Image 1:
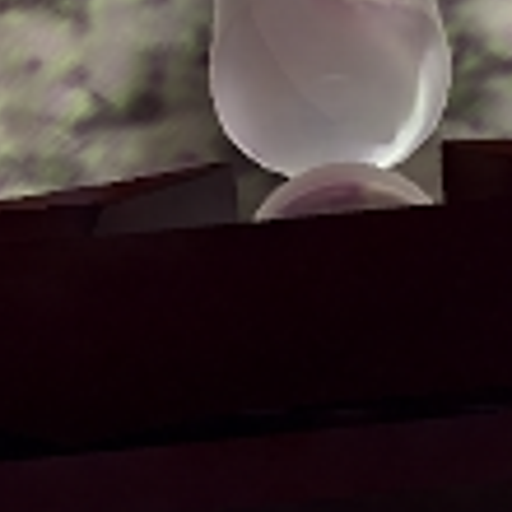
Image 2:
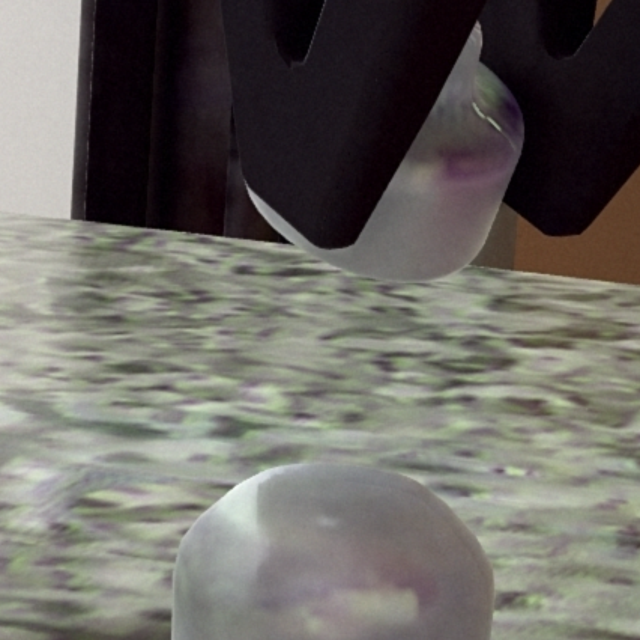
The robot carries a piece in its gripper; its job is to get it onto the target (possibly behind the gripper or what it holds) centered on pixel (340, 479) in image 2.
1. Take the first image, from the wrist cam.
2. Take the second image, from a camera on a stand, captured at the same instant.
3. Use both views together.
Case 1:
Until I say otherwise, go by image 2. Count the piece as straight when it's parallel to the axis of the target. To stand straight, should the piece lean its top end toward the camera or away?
away
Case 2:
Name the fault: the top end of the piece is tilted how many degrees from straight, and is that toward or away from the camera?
24.5 degrees toward the camera
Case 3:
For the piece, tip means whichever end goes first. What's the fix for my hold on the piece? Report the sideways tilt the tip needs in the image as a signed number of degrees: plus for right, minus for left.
15.8°
